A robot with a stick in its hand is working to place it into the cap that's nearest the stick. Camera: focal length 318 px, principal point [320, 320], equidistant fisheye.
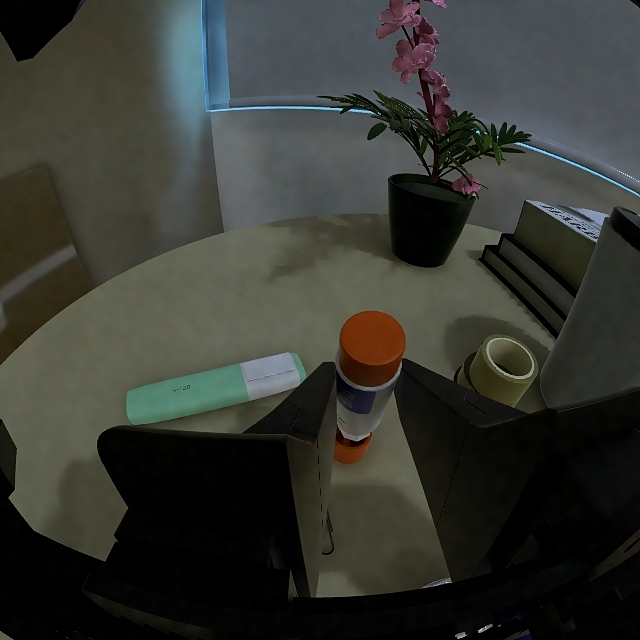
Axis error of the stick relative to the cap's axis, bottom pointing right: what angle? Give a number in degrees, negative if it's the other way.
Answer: 1

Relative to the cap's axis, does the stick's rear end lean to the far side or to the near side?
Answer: near side

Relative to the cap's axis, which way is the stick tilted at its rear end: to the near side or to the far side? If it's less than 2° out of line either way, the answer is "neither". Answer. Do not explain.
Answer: near side

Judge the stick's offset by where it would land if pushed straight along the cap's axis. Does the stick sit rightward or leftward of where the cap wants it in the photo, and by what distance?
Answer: Rightward, 1 mm

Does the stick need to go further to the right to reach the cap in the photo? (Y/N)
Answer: N
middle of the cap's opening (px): [351, 431]
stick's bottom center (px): [355, 424]
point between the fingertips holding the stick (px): [360, 374]
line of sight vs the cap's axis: 30°
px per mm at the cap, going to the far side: 1.7
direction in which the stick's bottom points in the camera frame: [0.04, 0.59, 0.80]
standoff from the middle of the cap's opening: 6 mm
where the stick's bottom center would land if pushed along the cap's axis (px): [354, 431]
